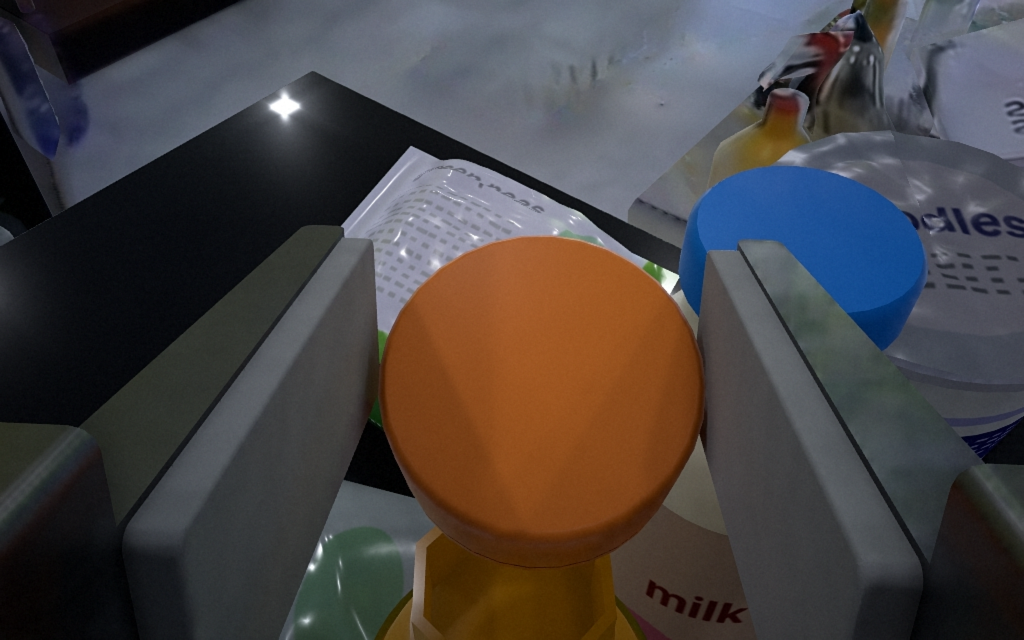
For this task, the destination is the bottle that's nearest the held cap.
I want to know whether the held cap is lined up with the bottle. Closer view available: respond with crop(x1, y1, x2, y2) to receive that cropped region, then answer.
crop(190, 60, 770, 640)
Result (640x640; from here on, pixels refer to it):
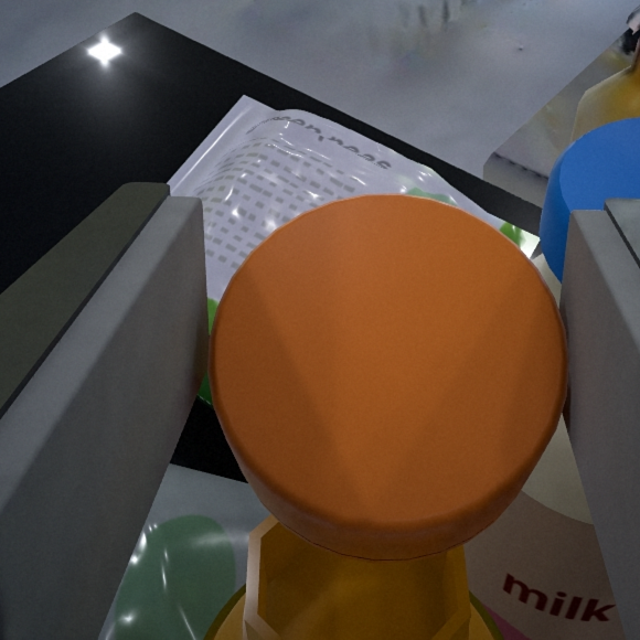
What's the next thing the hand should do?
Tilt the held cap's top 19° away from the camera, pivoting on its leading end. Move the held cap 2.4 mm left and 9.0 mm towards the camera. Then push it straight on.
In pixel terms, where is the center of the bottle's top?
(356, 572)
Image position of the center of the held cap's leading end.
(385, 404)
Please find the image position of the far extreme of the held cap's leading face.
(389, 264)
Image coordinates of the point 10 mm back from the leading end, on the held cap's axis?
(386, 374)
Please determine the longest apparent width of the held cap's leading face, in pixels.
310 px
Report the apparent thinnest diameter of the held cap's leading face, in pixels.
298 px
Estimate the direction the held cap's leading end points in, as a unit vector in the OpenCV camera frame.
[0.02, 0.40, 0.92]
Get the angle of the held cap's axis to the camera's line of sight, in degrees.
17°
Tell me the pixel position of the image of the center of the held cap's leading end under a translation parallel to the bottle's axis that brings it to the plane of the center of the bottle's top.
(379, 503)
